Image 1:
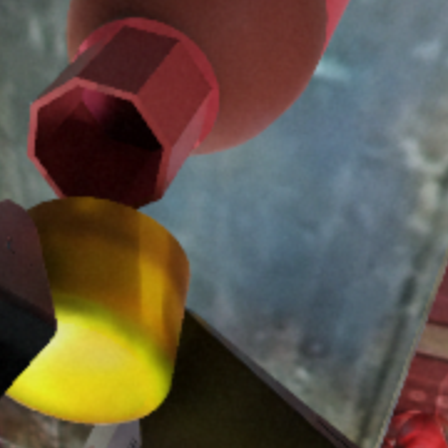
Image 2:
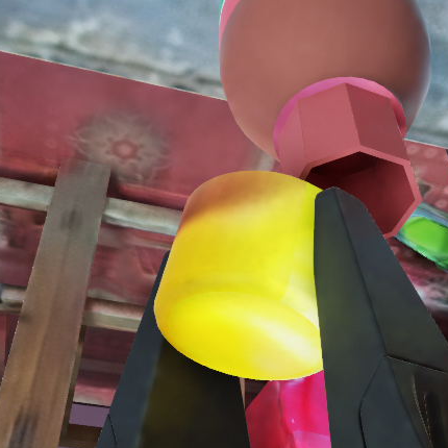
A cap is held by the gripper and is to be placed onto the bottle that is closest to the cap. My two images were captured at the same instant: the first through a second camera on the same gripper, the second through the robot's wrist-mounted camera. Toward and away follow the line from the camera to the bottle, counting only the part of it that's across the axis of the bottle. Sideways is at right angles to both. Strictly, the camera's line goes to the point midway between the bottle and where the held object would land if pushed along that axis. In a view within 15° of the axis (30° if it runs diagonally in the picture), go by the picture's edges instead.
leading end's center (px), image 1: (97, 256)
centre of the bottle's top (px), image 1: (95, 151)
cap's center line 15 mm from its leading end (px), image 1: (80, 319)
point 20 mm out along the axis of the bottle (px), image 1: (48, 211)
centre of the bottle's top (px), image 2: (353, 201)
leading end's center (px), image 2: (269, 224)
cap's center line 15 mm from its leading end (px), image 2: (256, 285)
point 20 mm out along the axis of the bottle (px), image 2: (368, 271)
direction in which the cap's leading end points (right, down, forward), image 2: [0.18, -0.76, 0.63]
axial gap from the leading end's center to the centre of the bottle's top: 7 mm
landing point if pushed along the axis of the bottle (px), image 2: (267, 199)
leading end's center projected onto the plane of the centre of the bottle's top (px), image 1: (112, 234)

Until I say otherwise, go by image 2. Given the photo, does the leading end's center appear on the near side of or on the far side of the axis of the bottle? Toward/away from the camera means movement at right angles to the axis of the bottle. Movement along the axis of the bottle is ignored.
near side

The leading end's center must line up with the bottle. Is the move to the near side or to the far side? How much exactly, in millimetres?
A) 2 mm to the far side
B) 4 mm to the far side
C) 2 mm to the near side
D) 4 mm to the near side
B

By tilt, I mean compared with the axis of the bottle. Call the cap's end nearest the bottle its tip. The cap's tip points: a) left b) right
b

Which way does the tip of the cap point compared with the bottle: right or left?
Right

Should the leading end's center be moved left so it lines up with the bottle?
no

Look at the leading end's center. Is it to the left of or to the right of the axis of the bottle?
left

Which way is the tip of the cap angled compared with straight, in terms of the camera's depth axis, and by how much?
Toward the camera, 6°

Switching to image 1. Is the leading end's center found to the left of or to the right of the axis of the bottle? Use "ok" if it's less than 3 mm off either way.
right
